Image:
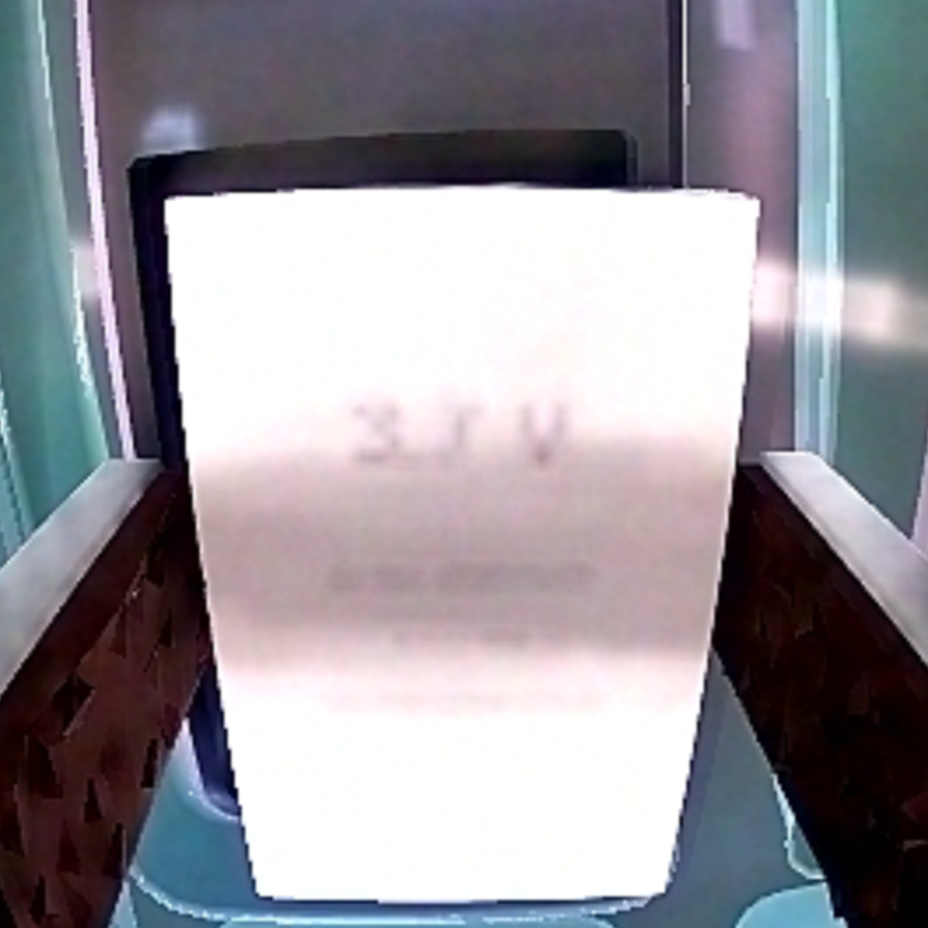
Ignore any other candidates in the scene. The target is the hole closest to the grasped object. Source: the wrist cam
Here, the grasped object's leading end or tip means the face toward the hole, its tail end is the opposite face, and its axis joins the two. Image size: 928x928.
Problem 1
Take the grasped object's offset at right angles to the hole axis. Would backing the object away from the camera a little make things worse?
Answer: Yes
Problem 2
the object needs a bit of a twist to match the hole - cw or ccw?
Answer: ccw
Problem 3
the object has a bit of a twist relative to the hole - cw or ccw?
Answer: cw
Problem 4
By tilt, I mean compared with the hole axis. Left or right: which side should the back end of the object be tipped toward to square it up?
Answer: Left
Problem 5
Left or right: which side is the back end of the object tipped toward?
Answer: Right
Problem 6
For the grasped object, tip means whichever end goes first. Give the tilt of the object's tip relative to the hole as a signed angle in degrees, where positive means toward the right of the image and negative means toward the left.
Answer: -2°
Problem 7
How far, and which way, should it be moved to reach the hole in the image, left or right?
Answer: 6.6 mm left
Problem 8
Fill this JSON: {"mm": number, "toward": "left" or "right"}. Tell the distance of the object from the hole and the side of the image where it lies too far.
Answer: {"mm": 6.6, "toward": "right"}
